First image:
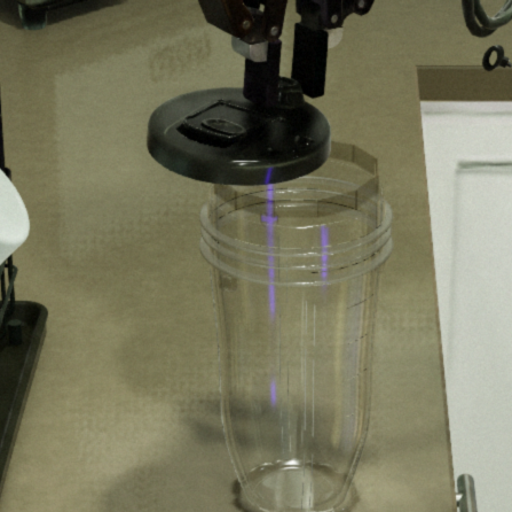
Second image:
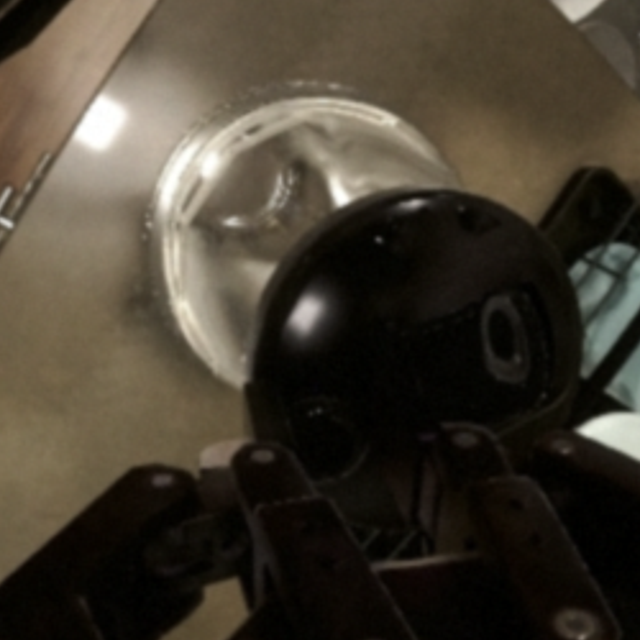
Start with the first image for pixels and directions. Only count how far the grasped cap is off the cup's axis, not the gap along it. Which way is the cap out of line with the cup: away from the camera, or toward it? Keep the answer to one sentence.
It is out of line away from the camera.
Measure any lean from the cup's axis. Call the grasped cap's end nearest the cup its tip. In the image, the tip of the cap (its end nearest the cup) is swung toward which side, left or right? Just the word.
left
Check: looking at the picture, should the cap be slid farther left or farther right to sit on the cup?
Farther right
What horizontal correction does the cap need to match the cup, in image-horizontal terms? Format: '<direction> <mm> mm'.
right 30.3 mm
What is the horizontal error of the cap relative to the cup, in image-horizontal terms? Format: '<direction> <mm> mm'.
left 30.3 mm
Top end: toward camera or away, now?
toward
